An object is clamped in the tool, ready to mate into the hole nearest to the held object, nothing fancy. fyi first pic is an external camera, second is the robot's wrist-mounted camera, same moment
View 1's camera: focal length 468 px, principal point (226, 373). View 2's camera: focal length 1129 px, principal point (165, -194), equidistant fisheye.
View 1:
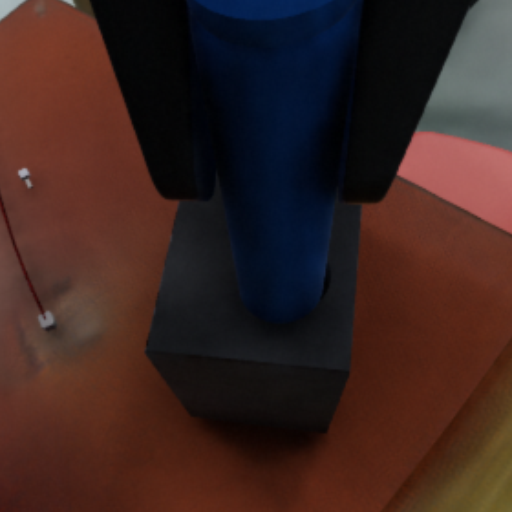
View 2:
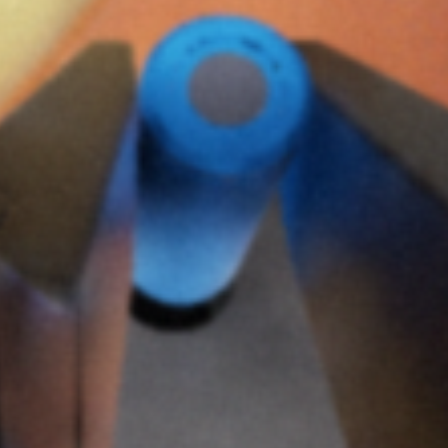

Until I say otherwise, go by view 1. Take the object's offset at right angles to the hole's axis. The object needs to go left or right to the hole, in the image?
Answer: Right
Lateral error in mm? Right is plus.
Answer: -1.1 mm
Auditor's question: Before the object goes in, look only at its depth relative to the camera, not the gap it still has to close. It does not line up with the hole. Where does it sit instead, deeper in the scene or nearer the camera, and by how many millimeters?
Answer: Nearer the camera, 2.7 mm
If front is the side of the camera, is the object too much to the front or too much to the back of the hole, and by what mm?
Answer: Too much to the front, 2.7 mm.
